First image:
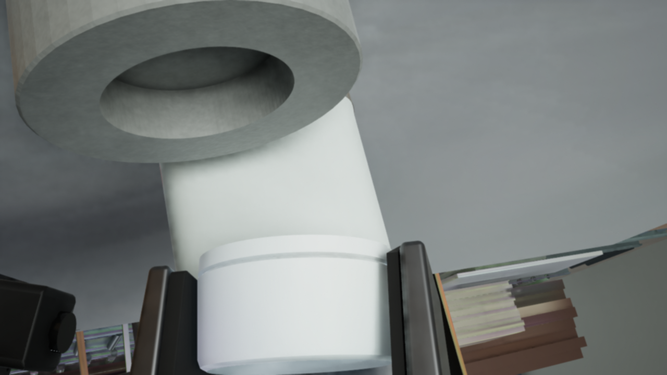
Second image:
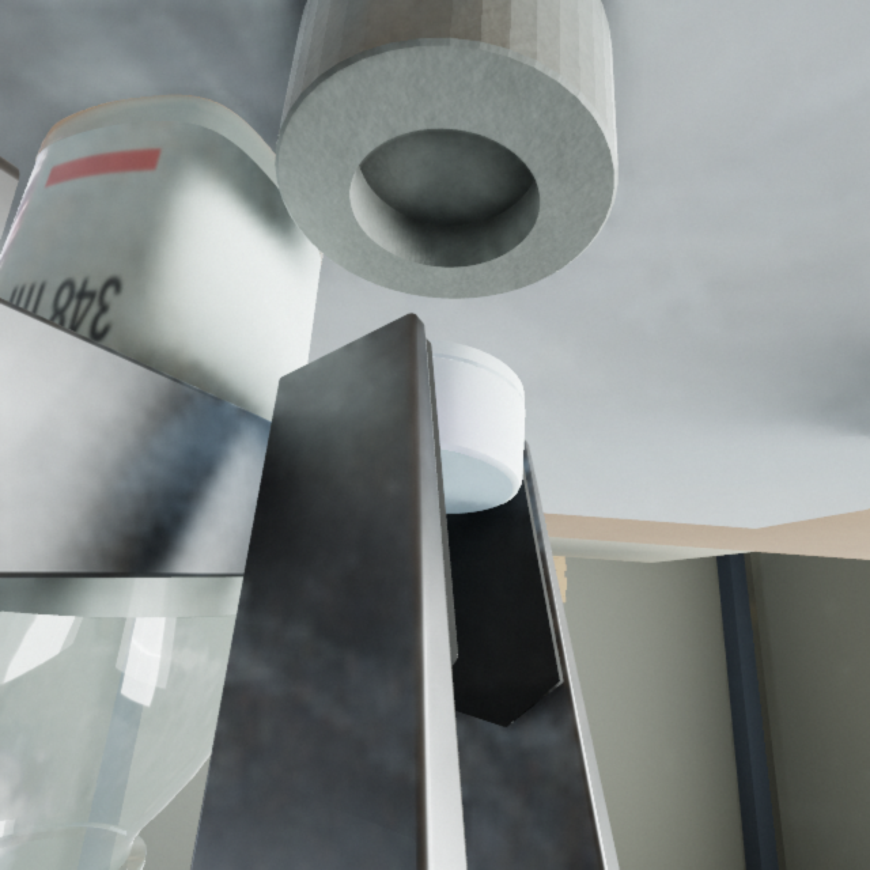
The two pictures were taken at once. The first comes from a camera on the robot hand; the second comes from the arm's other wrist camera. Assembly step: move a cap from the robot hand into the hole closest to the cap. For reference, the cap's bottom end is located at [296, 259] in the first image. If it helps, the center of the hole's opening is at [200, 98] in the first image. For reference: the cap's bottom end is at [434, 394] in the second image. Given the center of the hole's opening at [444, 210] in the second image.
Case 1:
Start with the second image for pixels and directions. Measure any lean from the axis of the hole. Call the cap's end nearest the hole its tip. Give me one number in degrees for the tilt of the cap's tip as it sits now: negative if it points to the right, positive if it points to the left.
-2°

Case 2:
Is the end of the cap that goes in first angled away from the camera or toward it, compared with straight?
away

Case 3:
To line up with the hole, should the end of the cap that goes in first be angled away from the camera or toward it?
toward

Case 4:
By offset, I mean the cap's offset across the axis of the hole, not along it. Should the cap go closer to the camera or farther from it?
Closer
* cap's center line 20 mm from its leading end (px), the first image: [300, 365]
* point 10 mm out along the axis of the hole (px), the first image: [208, 142]
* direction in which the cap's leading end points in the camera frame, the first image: [-0.05, -0.95, 0.32]
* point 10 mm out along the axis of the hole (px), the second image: [441, 250]
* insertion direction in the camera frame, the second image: [0.06, -0.95, 0.29]
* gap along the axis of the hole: 36.1 mm
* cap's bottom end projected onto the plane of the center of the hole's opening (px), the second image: [444, 249]
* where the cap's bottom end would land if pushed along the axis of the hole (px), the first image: [261, 94]

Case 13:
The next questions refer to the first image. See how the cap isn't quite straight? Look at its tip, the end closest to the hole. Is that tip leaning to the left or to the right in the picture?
Right

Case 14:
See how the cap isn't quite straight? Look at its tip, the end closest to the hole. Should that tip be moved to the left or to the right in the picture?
Left
